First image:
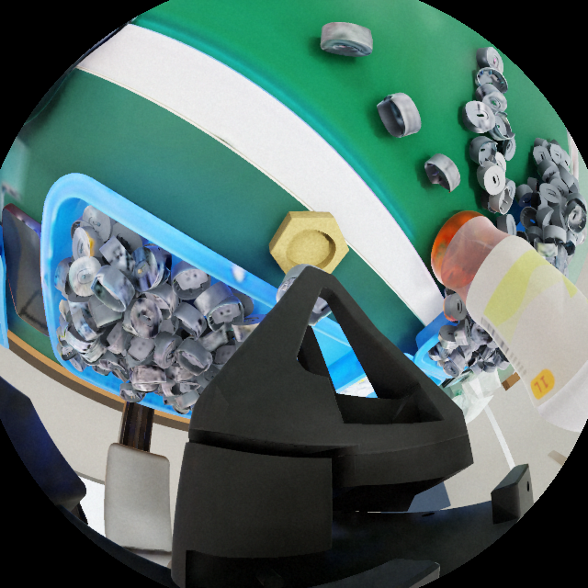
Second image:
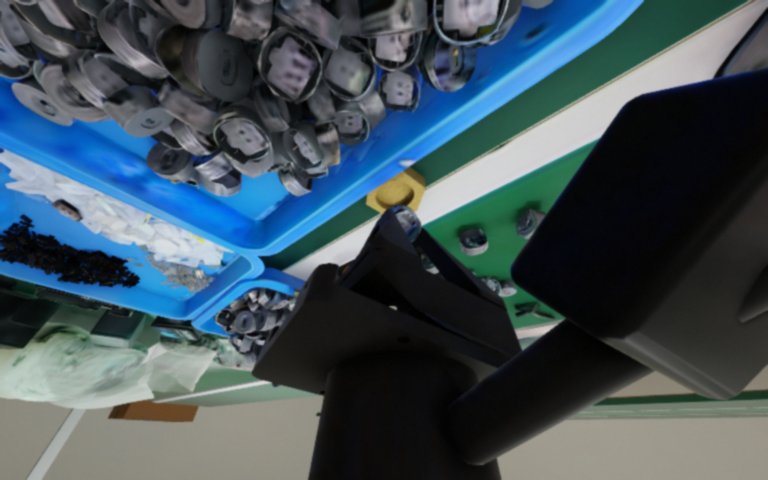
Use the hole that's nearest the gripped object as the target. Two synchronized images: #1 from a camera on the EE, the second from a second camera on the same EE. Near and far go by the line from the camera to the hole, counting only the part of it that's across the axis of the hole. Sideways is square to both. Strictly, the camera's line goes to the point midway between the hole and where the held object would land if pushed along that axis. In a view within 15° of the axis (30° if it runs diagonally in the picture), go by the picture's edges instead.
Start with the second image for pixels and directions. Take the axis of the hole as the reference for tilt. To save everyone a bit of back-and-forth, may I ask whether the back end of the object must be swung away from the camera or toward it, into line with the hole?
Away
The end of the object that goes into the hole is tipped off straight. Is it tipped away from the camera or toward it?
away
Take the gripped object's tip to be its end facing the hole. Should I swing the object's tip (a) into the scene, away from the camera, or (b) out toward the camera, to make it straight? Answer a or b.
b
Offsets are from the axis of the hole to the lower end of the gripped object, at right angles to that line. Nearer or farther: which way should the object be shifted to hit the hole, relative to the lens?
Farther
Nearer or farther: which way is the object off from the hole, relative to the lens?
Nearer
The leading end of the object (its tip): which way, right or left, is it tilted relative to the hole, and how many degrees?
Left, 10°
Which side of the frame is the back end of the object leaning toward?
Right
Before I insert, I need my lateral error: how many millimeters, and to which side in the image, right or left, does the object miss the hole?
2.5 mm, right
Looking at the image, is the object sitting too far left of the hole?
No
